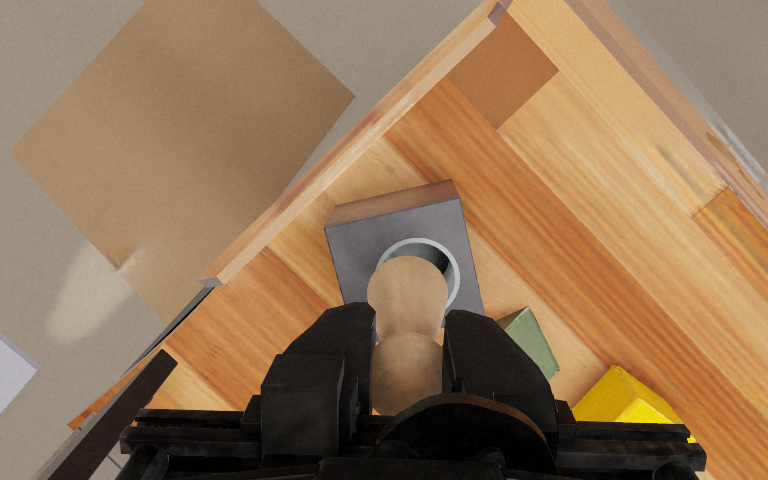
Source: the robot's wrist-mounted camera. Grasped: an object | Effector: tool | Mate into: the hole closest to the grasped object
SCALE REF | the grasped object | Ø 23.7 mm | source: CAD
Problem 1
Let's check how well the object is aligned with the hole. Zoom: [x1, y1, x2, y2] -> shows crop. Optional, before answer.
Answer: [290, 190, 550, 450]
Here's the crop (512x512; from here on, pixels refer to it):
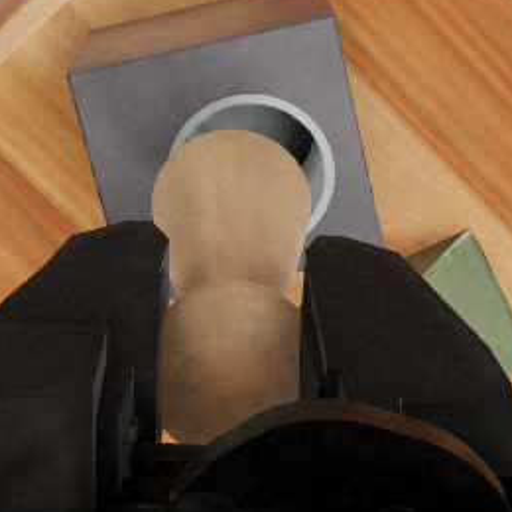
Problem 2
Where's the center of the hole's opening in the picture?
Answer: (250, 175)
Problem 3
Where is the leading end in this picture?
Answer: (231, 204)
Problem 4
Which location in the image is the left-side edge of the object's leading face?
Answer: (152, 207)
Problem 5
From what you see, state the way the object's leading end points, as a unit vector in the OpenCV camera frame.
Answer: [0.03, -0.29, 0.96]
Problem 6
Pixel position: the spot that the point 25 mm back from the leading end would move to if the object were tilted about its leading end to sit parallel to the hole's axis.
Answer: (232, 265)
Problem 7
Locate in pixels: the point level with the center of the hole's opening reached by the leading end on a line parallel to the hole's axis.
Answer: (230, 162)
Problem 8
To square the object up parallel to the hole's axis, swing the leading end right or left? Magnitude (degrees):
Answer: 0 degrees
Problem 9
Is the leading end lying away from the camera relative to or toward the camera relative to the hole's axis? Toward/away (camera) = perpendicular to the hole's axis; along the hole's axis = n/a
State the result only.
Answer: toward
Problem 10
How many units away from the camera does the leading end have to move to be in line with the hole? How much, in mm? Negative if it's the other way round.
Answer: 2.4
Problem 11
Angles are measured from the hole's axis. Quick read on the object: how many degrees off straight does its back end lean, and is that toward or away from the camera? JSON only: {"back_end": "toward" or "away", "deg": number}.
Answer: {"back_end": "away", "deg": 3}
